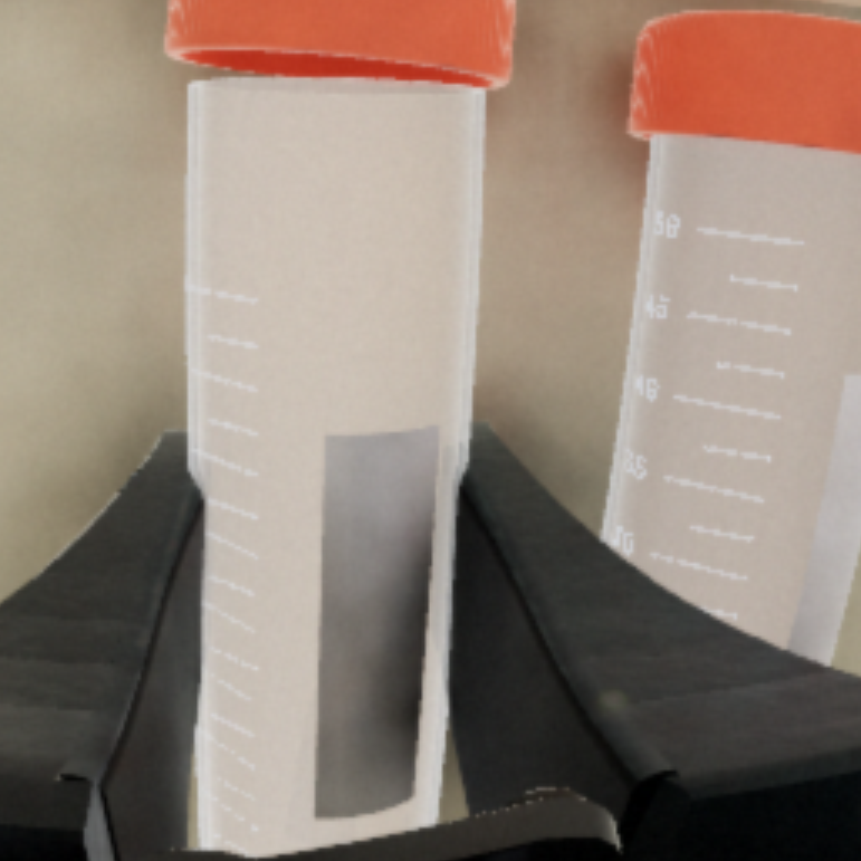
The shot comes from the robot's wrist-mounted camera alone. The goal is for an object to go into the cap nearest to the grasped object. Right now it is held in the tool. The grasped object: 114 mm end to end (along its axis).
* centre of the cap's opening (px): (336, 69)
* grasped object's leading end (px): (336, 87)
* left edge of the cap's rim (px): (179, 57)
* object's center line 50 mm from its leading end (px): (325, 558)
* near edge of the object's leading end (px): (337, 77)
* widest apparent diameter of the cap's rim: 318 px
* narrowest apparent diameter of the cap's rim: 26 px
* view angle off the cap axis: 85.4°
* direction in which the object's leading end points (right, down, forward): [0.02, -0.99, -0.12]
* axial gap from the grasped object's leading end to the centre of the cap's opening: 2 mm
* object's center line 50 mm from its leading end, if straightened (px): (294, 558)

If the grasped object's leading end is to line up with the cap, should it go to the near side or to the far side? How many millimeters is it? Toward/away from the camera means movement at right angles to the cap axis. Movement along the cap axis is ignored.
Unclear from this view: somewhere between 6 mm to the near side and 12 mm to the far side. A closer look or another angle would help.

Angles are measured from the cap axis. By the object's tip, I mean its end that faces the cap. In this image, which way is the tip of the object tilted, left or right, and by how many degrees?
Left, 3.9 degrees
